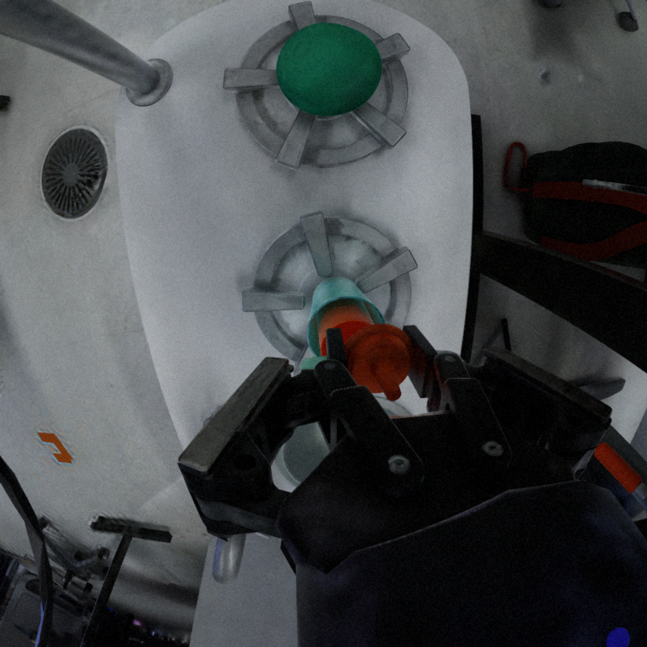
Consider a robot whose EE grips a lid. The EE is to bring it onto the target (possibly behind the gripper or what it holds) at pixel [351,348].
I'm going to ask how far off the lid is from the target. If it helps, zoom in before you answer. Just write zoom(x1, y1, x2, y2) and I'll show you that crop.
zoom(280, 230, 460, 410)
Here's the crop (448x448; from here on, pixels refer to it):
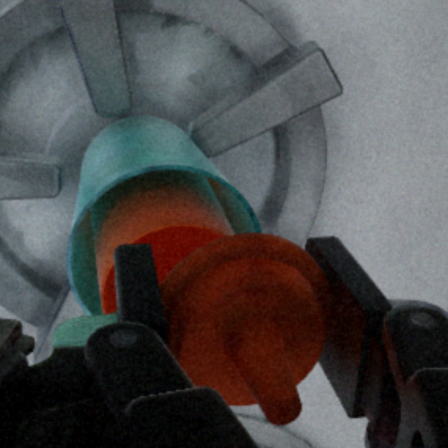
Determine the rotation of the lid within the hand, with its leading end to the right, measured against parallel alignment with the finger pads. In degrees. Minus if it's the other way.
-4
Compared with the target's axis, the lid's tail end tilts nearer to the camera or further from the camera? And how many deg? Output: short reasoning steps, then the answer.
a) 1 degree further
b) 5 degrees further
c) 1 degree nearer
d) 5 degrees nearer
If it were straight, the lid would be seen about 31° from end-on
It's seen about 36° from end-on
Its tail end leans 36 - 31 = 5° further from the camera, so its leading end points nearer to the camera
So: b
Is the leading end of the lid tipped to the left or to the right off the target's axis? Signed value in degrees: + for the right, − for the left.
-2
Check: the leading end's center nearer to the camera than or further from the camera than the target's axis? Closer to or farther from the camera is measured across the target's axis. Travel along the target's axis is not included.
Nearer
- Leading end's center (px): (240, 315)
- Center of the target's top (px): (178, 295)
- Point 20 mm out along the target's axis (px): (190, 340)
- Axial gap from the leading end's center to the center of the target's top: 27.3 mm
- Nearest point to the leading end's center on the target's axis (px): (195, 358)
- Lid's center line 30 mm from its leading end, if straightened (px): (274, 403)
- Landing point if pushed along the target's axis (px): (216, 257)
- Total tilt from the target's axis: 5 degrees
